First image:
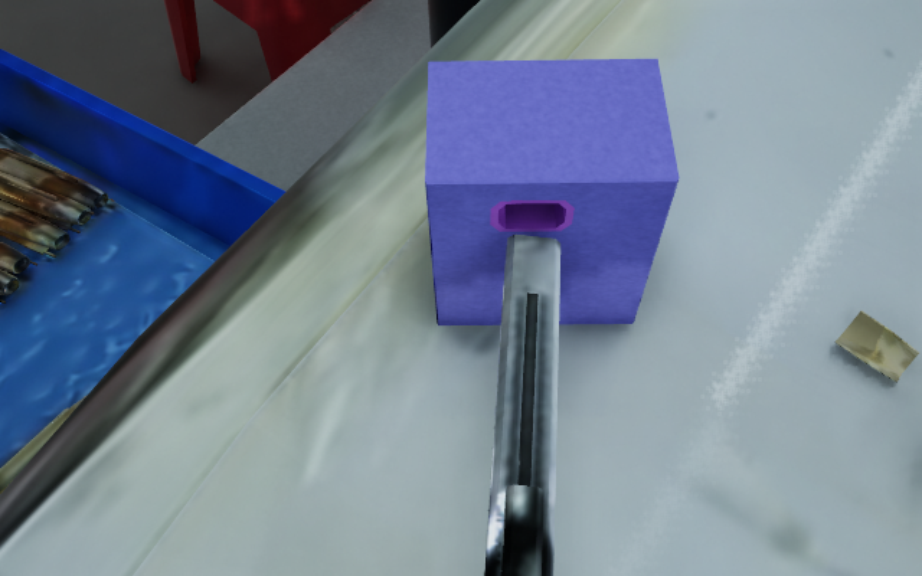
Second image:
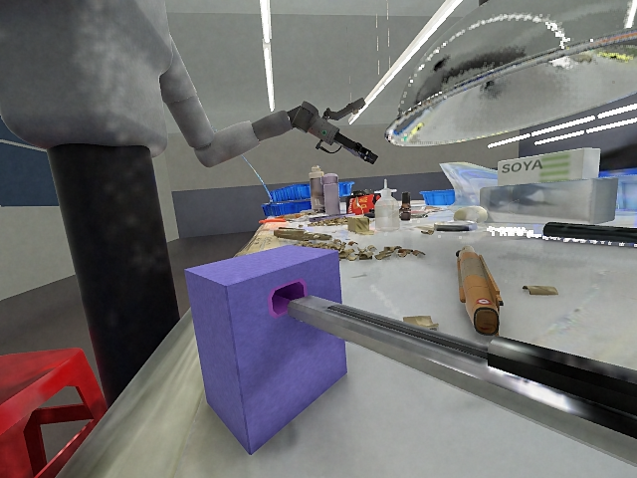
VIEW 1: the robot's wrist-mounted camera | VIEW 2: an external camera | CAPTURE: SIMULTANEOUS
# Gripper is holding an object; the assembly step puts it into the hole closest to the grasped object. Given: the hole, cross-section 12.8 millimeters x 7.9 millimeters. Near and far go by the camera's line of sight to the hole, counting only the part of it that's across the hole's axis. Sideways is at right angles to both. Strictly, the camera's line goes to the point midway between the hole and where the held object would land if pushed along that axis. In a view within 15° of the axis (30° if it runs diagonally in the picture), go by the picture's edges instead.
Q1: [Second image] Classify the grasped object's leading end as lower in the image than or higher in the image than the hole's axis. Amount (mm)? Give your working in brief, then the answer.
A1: Leading end at (301, 305), hole at (288, 297)
Gap along the axis ≈ 5.5 mm
Pushed straight in, it lands at (289, 301)
Its miss has a component of 4.1 px toward the bottom of the picture
Scale that way ≈ 3.23 px/mm
Offset = 4.1 / 3.23 = 1.3 mm
Answer: lower, 1.3 mm
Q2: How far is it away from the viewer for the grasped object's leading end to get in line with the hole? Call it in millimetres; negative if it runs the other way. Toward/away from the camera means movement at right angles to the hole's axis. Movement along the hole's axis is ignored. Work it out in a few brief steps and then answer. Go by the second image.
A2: The second image: leading end at (301, 305), hole at (288, 297)
The first image: leading end at (533, 244), hole at (531, 216)
Let g be the gap along the axis, d the offset away from the second image's camera, and s the offset downward in the second image
s ≈ 1.3 mm
In the second image it looks 4.4 mm out along the axis: 0.66 g + 0.75 d - 0.01 s = 4.4
In the first image it looks 0.0 mm across the axis (right is positive): 0.78 d - 0.62 s = 0.0
Solving: g = 5.5 mm, d = 1.0 mm
Answer: -1.0
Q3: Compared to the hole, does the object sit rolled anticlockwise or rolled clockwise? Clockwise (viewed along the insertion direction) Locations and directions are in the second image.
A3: clockwise
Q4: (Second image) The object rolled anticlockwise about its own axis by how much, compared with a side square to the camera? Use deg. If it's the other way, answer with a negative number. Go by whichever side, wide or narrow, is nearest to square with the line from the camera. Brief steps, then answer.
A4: Across its leading end, its midline runs from (300, 297) to (301, 313)
Square to the camera, that would run from (303, 297) to (298, 314)
So it's rolled about 29° anticlockwise
Answer: 29
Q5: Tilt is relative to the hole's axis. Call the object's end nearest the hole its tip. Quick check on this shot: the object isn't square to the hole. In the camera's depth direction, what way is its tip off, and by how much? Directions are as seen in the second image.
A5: Away from the camera, 6°
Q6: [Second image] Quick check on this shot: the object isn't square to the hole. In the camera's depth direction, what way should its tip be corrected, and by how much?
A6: Toward the camera, 6°
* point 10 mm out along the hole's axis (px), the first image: (534, 259)
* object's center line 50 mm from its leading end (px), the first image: (521, 497)
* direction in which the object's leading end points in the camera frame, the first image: [0.09, -0.81, 0.58]
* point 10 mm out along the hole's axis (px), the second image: (310, 304)
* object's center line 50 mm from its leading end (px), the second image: (491, 373)
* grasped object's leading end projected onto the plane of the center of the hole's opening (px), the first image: (532, 221)
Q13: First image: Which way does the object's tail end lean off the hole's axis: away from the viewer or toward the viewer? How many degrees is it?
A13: toward, 4 degrees
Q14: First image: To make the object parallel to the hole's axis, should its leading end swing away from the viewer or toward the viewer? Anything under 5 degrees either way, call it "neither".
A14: neither
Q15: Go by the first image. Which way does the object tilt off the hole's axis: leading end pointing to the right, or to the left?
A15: right
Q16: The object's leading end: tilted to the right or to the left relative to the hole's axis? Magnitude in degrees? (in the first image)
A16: right, 5 degrees
